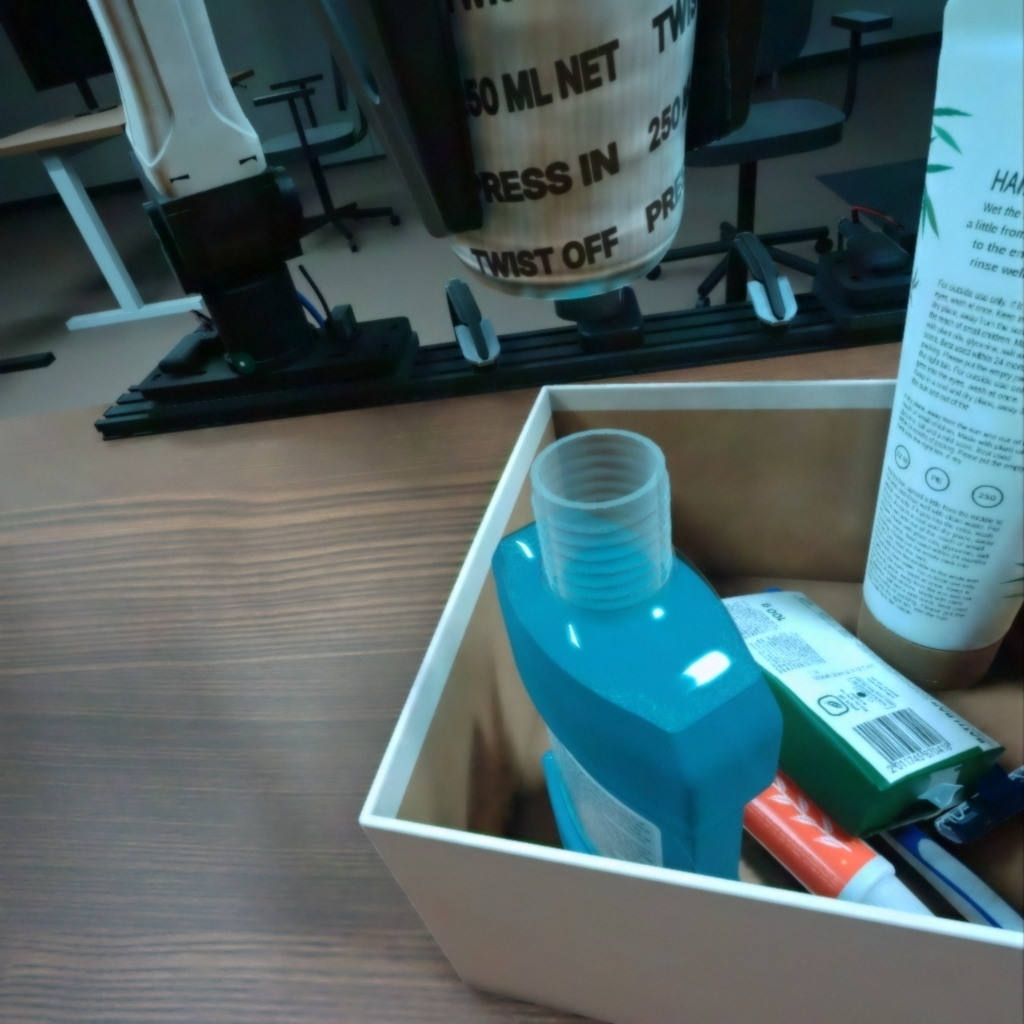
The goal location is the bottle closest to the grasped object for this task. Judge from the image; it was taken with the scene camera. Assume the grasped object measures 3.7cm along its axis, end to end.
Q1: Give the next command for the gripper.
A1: Tilt the grasped object's rear end 4° left and 11° away from the camera, pivoting on its bottom. Move the grasped object 1 mm right and 3 mm towards the camera. Then slide it straight on.
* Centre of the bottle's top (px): (596, 465)
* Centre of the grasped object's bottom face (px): (564, 243)
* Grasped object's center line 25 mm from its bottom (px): (556, 42)
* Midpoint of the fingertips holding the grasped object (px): (573, 174)
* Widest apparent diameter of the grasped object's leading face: 215 px
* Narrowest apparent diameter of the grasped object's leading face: 110 px
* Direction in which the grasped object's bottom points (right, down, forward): [0.10, 0.64, 0.76]
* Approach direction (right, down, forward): [0.16, 0.77, 0.62]
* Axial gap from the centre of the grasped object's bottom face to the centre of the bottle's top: 38 mm
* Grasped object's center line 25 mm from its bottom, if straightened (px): (540, 36)
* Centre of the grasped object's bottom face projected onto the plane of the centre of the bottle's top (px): (588, 457)
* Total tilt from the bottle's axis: 11°
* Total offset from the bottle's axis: 3 mm
